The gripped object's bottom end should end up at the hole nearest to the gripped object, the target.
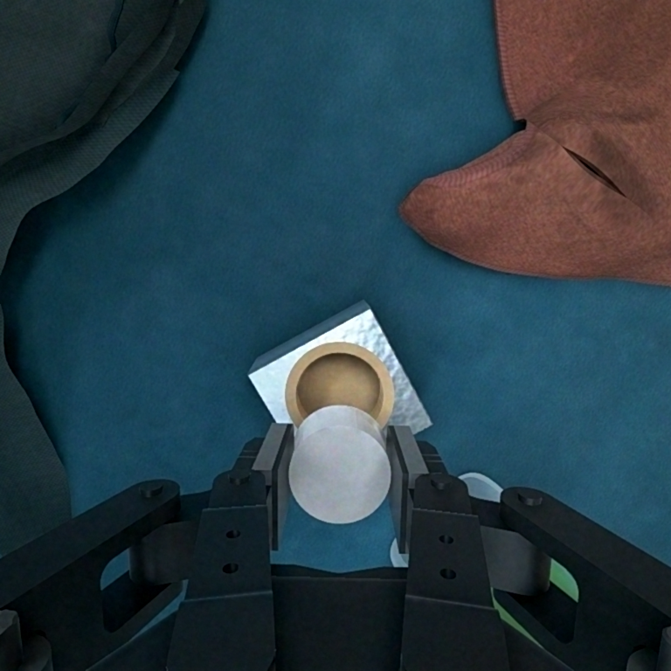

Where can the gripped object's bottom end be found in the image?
[340, 453]

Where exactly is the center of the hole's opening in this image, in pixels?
[339, 396]

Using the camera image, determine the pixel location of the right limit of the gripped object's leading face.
[389, 448]

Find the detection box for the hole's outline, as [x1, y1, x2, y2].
[295, 352, 383, 438]

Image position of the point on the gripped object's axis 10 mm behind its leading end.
[340, 464]

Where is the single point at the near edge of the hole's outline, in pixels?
[335, 352]

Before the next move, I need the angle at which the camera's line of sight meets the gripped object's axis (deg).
20°

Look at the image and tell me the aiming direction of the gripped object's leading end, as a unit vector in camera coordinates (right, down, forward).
[0.02, -0.11, 0.99]

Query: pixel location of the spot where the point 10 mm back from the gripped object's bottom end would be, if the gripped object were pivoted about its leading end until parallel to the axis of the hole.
[341, 466]

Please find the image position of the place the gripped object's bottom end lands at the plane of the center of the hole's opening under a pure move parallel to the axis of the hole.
[338, 427]

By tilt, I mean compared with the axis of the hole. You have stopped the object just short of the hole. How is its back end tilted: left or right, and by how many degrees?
Left, 3°

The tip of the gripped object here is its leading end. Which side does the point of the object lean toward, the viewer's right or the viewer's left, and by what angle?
The viewer's right, 3°

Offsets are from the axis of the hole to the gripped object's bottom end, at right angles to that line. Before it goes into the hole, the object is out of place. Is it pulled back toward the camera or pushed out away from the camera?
Pushed out

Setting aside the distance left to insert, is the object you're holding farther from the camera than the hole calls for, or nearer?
Farther

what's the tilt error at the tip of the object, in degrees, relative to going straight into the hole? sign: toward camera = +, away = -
-4°

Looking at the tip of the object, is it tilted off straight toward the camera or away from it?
Away
